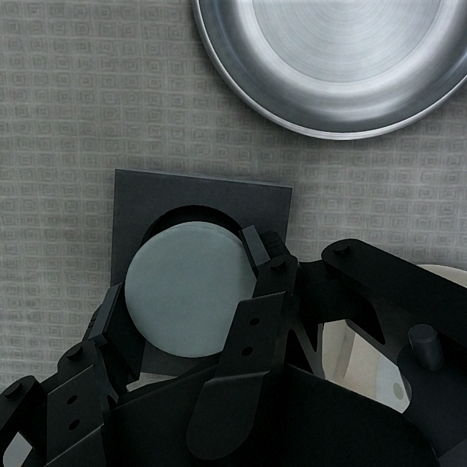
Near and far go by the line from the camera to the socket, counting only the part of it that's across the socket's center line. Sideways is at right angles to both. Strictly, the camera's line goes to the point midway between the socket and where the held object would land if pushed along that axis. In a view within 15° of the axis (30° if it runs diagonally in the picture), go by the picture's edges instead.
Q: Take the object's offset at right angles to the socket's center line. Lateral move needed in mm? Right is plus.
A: -4 mm

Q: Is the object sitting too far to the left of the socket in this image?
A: No

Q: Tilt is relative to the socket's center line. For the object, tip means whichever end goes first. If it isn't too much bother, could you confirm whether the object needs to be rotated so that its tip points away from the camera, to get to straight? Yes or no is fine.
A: No

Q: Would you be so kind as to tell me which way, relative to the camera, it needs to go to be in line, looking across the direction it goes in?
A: Toward the camera

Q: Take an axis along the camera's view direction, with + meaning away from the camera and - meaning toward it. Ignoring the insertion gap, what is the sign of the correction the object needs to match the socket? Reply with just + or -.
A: -

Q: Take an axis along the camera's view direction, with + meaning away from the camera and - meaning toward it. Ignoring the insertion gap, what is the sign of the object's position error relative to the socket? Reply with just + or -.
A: +
